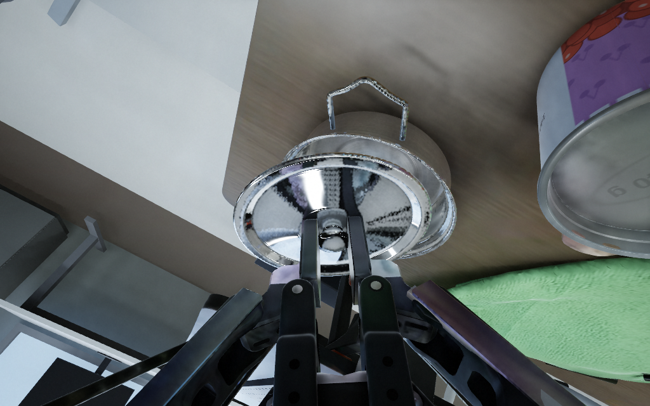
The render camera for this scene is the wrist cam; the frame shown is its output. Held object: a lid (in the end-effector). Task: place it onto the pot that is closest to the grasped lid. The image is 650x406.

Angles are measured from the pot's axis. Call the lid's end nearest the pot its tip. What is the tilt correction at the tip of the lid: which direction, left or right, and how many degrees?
Right, 20.8°
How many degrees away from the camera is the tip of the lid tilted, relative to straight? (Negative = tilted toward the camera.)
6.1°
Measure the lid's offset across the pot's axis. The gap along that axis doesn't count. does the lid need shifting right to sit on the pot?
yes
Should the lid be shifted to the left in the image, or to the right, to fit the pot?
It should be shifted to the right.
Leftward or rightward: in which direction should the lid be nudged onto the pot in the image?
Rightward
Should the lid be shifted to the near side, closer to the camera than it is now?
No
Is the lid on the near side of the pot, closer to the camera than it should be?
Yes
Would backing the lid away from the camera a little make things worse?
No
